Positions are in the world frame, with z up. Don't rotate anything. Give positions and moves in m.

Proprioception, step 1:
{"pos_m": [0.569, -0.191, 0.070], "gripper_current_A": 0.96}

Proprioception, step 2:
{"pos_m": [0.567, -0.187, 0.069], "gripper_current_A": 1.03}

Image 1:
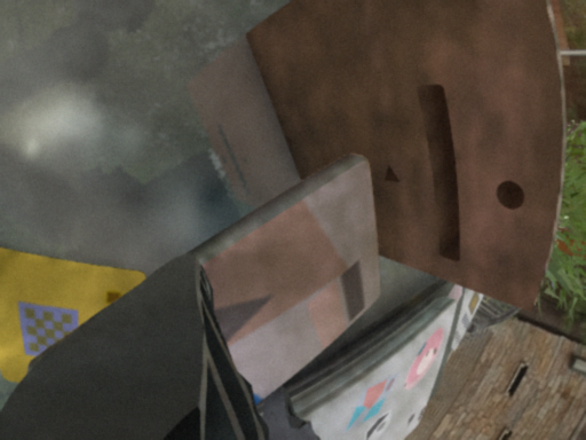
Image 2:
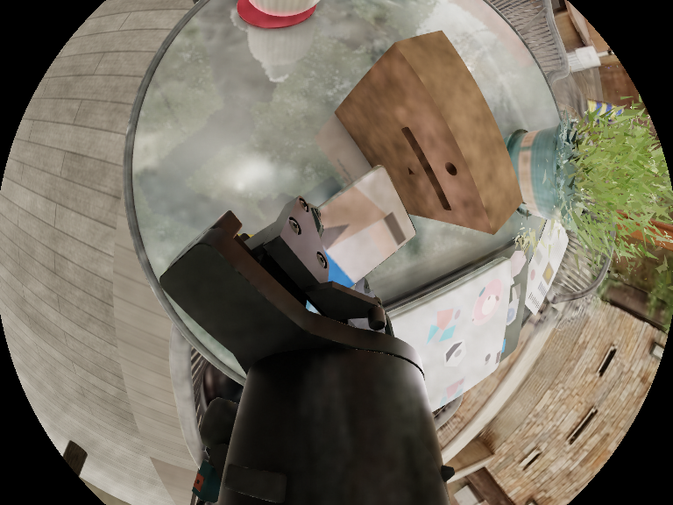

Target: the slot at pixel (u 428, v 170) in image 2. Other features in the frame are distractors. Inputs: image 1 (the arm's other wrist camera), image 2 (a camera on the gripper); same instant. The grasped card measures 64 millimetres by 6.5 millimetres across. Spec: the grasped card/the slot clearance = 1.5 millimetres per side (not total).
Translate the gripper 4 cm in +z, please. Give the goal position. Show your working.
Now at [0.567, -0.187, 0.069]
Move by [0.000, 0.000, 0.040]
x: 0.567 + 0.000 = 0.567
y: -0.187 + 0.000 = -0.187
z: 0.069 + 0.040 = 0.109
Answer: [0.567, -0.187, 0.109]

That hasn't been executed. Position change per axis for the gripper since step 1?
[-0.002, 0.004, -0.001]
